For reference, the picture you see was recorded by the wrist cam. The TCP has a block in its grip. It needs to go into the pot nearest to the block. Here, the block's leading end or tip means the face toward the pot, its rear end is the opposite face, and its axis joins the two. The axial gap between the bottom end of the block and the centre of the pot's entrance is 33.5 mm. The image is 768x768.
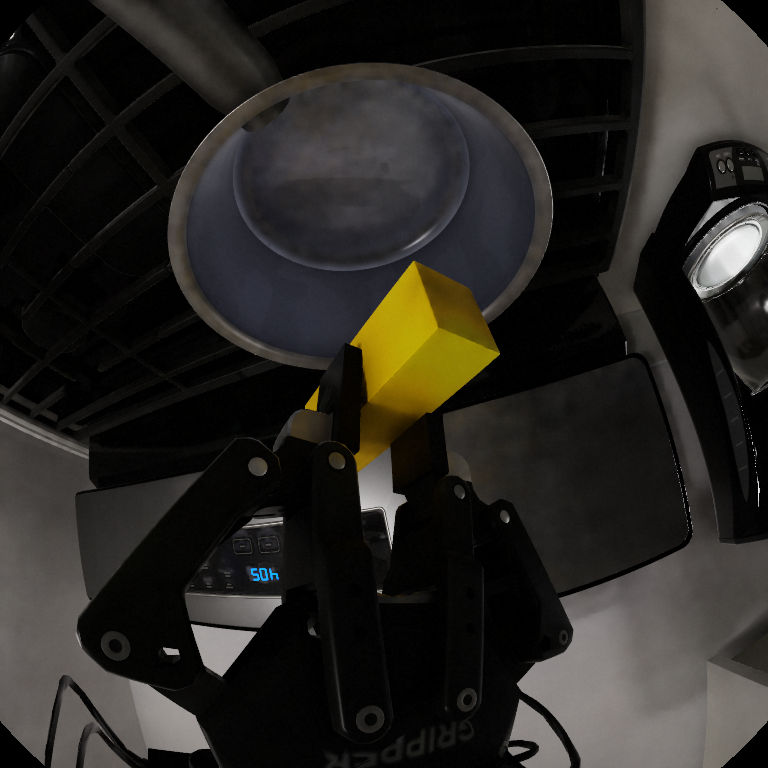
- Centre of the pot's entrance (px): [367, 264]
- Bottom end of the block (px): [375, 354]
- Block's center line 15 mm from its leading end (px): [380, 387]
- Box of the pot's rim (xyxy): [175, 75, 544, 366]
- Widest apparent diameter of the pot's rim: 369 px
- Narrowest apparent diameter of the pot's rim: 290 px
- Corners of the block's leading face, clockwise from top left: [413, 259], [470, 288], [351, 415], [304, 405]
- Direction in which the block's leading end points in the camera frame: [-0.14, -0.80, 0.58]
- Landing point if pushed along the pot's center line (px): [364, 290]
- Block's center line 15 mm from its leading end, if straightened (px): [381, 390]
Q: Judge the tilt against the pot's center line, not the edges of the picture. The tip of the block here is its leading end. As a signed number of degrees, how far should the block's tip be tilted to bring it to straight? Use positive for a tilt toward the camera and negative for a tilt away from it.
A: +7.3°
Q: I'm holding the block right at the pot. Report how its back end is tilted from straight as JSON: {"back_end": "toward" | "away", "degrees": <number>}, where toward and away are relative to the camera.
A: {"back_end": "toward", "degrees": 7.3}
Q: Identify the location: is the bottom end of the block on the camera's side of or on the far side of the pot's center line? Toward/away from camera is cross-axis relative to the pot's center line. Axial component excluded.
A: Far side
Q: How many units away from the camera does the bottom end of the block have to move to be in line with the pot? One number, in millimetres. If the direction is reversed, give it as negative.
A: -14.3
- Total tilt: 7.3 degrees
